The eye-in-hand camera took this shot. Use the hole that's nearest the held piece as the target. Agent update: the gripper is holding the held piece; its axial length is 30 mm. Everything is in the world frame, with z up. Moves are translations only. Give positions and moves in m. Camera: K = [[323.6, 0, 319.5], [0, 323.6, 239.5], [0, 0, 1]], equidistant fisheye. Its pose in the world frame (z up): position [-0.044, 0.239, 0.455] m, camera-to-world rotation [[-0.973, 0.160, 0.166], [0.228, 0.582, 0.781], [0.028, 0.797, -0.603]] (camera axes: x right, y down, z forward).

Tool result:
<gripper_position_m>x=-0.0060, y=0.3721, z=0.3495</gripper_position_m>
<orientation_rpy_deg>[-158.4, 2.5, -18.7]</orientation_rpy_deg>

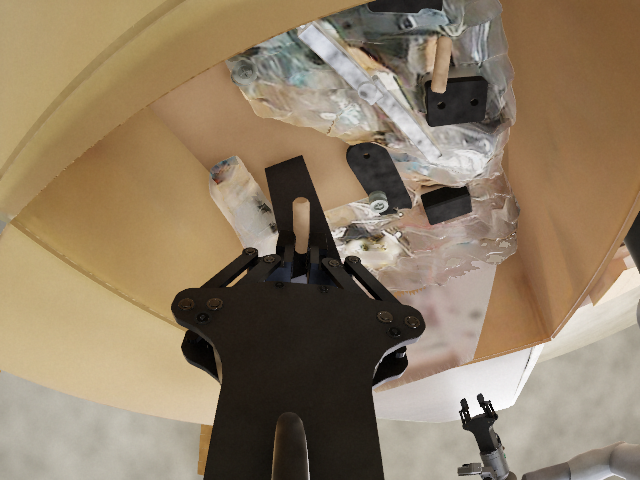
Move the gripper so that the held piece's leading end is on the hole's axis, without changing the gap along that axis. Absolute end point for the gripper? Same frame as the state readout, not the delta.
x=-0.0060, y=0.3721, z=0.3500
